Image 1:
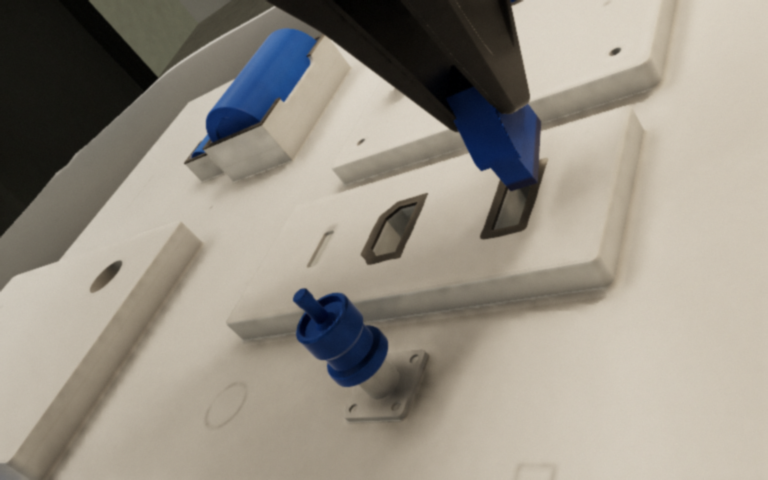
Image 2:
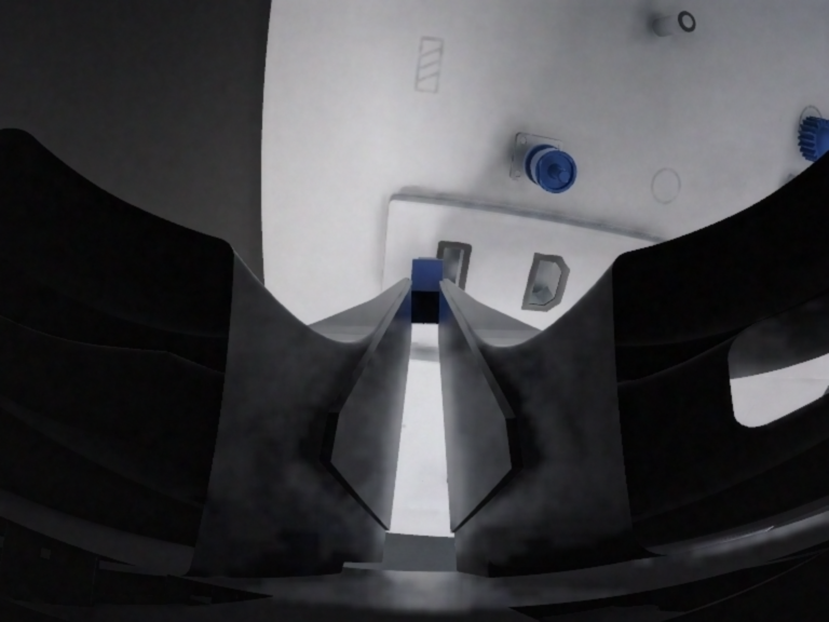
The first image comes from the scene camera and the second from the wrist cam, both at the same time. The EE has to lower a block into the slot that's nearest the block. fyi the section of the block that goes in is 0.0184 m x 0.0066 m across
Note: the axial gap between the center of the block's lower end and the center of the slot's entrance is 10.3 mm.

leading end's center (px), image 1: (526, 155)
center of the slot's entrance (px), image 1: (514, 198)
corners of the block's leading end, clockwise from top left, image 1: (515, 130), (541, 121), (537, 183), (510, 191)
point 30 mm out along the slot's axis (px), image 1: (447, 100)
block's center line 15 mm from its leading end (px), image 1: (491, 111)
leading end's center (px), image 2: (427, 283)
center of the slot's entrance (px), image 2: (450, 273)
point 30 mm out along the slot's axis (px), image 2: (455, 312)
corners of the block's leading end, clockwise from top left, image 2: (418, 257), (437, 257), (435, 309), (417, 308)
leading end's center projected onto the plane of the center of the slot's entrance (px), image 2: (427, 271)
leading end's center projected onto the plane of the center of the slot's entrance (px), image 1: (547, 188)
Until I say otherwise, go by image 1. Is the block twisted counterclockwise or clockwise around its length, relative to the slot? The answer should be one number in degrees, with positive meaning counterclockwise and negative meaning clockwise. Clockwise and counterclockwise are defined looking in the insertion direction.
6
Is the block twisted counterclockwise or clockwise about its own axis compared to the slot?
counterclockwise
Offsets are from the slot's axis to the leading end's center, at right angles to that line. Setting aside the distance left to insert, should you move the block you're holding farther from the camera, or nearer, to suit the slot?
Farther
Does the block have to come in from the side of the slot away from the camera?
No
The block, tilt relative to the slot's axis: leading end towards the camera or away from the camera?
away
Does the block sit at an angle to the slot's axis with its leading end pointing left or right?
right
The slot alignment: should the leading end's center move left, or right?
left
